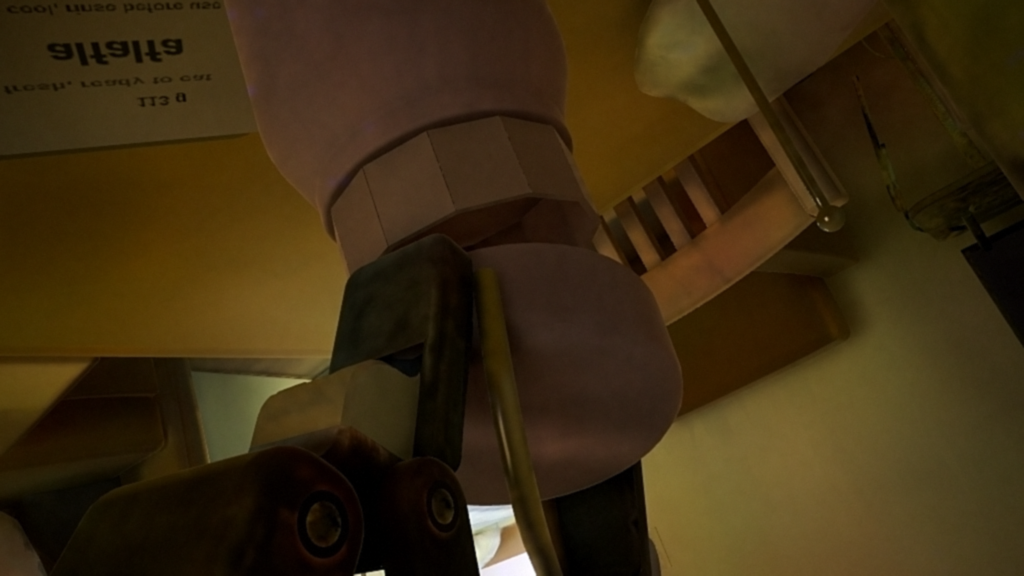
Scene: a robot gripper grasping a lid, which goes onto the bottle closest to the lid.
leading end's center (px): (510, 349)
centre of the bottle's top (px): (480, 266)
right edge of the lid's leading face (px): (659, 313)
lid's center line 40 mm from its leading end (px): (544, 549)
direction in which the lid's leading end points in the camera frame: [-0.14, -0.74, 0.66]
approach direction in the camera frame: [-0.34, -0.87, 0.35]
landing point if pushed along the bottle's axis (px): (479, 267)
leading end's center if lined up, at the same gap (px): (510, 349)
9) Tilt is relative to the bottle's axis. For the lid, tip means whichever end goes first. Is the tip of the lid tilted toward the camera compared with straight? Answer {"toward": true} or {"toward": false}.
{"toward": false}
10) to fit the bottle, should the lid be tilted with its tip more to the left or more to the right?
left
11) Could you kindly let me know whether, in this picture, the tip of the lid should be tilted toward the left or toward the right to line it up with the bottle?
The tip should be tilted toward the left.
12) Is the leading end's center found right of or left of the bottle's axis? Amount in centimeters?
left, 0.02 cm
